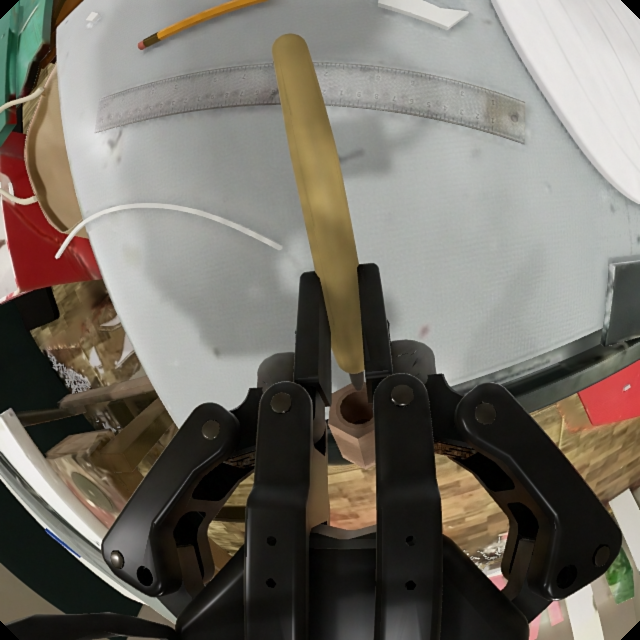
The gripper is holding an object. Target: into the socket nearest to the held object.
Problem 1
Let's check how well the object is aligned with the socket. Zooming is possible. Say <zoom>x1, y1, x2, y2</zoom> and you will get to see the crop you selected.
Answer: <zoom>290, 280, 470, 460</zoom>
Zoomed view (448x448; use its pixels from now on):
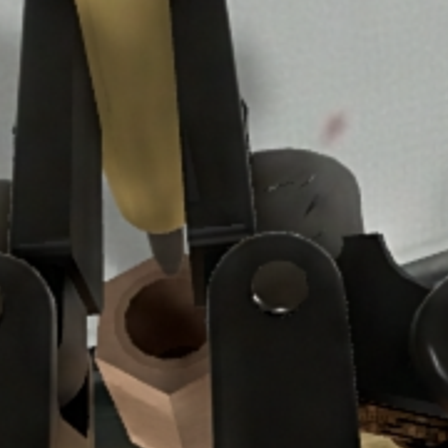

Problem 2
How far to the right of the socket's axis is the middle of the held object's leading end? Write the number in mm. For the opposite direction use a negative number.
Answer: 1.9

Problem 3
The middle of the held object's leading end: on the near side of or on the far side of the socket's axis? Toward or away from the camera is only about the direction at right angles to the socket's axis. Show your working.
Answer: Leading end at (171, 267), socket at (170, 317)
Gap along the axis ≈ 3.6 mm
Pushed straight in, it lands at (173, 277)
Its miss has a component of 38.6 px to the far side
Scale that way ≈ 4.76 px/mm
Offset = 38.6 / 4.76 = 8.1 mm
Final answer: far side

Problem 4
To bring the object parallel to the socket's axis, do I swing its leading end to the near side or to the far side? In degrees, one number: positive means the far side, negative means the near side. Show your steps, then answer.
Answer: If it were straight, the object would be seen about 30° from end-on
It's seen about 35° from end-on
Its tail end leans 35 - 30 = 5° to the far side, so its leading end points to the near side
Final answer: 5

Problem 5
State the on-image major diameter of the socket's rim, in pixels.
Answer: 92 px

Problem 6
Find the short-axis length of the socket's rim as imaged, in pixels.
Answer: 80 px

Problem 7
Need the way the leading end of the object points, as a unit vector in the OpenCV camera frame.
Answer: [0.19, 0.73, 0.65]

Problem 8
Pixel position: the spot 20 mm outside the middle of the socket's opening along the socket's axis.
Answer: (158, 262)

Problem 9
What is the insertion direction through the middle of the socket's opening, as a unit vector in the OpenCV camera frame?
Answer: [0.20, 0.68, 0.71]

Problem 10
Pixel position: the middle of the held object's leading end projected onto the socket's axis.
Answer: (168, 308)

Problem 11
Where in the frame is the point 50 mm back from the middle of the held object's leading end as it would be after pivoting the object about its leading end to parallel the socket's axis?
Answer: (134, 75)
